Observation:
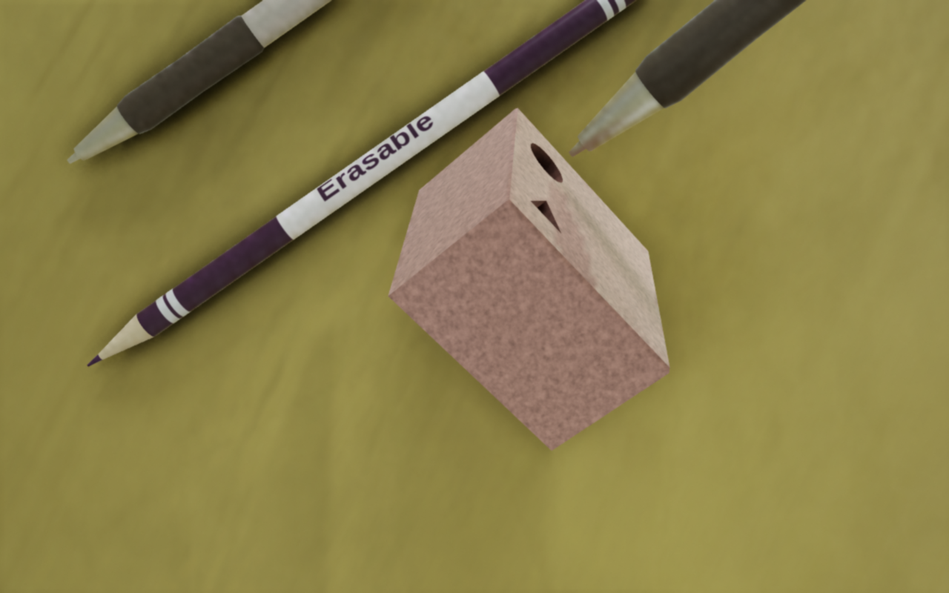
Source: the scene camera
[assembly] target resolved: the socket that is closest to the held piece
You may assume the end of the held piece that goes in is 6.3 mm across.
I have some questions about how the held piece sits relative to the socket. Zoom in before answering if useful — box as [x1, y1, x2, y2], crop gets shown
[530, 0, 770, 240]
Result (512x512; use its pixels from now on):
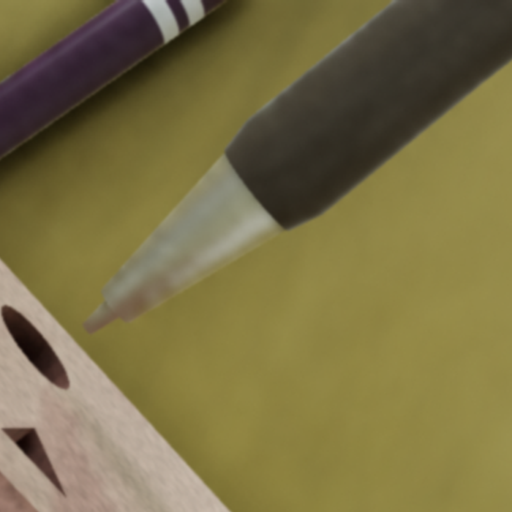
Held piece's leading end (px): [86, 329]
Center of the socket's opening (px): [35, 347]
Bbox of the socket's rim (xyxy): [0, 305, 69, 389]
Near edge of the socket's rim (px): [25, 355]
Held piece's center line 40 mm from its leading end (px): [466, 14]
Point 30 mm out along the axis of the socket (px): [310, 125]
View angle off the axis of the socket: 76 degrees
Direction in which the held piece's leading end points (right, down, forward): [-0.73, 0.58, 0.37]
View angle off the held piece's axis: 78 degrees
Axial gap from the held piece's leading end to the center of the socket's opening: 4.8 mm
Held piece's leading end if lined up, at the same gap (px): [77, 313]
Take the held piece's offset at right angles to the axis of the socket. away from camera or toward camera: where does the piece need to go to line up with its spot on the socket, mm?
away from camera, 0.9 mm
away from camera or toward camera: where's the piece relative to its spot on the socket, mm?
toward camera, 0.9 mm
